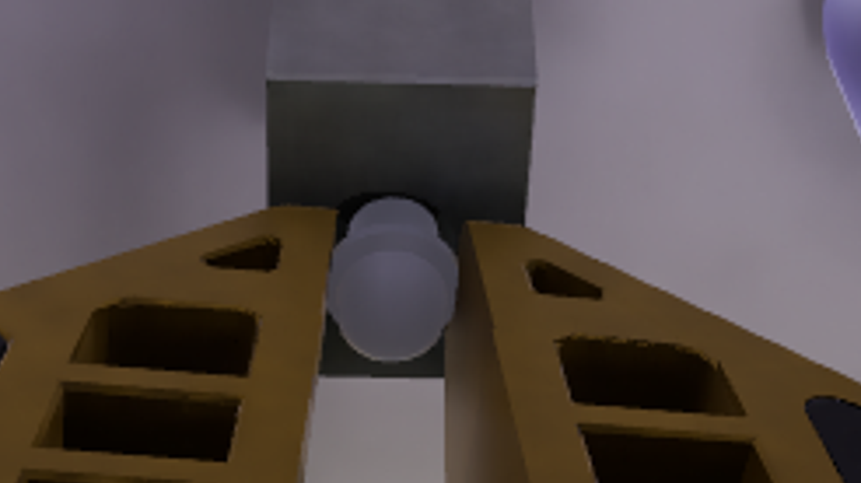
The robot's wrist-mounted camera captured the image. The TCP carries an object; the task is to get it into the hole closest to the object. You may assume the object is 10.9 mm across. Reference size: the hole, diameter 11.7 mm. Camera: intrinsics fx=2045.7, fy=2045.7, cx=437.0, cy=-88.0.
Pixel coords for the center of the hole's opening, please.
(384, 245)

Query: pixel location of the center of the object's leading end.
(393, 235)

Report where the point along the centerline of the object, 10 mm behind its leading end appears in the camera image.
(391, 311)

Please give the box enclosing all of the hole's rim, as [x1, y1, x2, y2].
[314, 192, 455, 297]

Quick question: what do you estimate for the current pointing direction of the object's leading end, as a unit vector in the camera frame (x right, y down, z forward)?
[-0.01, -0.45, 0.89]

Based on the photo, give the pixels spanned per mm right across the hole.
12.1

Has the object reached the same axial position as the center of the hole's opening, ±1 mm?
Yes

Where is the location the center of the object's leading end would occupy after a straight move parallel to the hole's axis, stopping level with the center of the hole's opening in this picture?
(393, 230)

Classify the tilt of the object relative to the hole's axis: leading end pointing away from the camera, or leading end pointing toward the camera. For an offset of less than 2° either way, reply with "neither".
Away

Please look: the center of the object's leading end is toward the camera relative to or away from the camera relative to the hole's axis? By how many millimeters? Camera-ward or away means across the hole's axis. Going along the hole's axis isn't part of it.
1.7 mm toward

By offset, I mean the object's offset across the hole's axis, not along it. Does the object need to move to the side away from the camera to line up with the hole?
Yes
